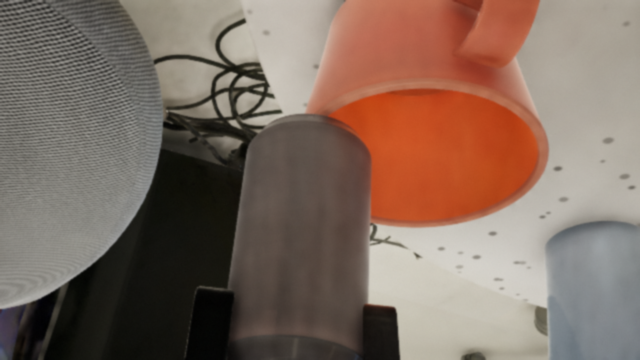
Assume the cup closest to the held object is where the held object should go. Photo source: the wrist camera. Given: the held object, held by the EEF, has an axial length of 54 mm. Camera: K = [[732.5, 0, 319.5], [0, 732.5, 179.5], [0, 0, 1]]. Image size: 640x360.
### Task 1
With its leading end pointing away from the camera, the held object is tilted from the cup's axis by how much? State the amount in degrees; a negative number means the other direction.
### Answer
0
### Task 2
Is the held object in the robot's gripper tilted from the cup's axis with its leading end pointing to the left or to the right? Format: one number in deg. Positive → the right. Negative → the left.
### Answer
0
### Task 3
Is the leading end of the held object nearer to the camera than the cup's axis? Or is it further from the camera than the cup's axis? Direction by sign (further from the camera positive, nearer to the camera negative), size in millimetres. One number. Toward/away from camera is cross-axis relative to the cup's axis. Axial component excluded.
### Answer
-6.9
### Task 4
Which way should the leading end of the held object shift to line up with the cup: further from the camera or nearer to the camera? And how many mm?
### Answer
further, 6.9 mm
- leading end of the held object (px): (310, 146)
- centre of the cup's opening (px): (418, 166)
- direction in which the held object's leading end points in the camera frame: [0.06, -0.83, 0.55]
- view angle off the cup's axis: 55°
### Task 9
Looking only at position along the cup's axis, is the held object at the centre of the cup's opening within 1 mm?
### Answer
yes
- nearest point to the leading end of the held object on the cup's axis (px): (418, 166)
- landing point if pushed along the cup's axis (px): (310, 145)
